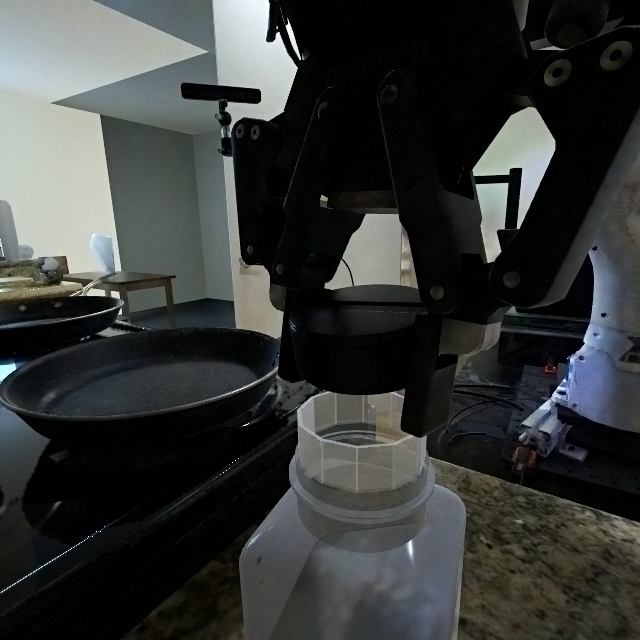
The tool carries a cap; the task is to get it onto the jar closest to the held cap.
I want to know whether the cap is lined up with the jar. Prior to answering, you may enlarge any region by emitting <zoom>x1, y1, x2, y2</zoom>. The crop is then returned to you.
<zoom>230, 260, 480, 510</zoom>
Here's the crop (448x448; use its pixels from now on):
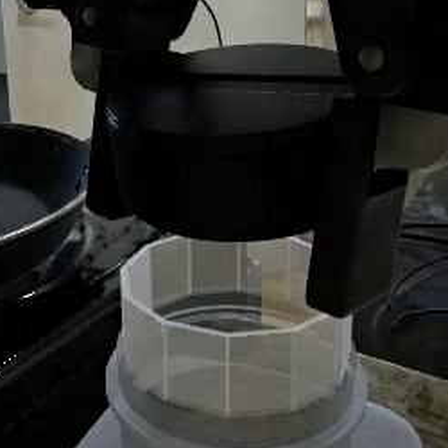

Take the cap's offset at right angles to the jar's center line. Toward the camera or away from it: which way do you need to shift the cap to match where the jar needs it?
Toward

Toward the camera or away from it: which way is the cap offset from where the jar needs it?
Away

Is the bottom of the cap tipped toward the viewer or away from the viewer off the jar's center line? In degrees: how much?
away, 9°

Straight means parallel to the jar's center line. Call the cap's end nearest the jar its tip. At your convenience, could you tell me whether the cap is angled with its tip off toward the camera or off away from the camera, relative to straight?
Away
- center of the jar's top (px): (234, 273)
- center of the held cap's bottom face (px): (245, 173)
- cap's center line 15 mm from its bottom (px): (240, 107)
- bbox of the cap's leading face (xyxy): [120, 122, 378, 244]
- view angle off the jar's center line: 63°
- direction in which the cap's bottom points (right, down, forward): [0.12, 0.92, 0.36]
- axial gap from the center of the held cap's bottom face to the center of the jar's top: 18.6 mm
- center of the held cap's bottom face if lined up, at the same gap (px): (234, 187)
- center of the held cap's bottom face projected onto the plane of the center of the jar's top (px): (245, 256)
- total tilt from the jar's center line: 10°
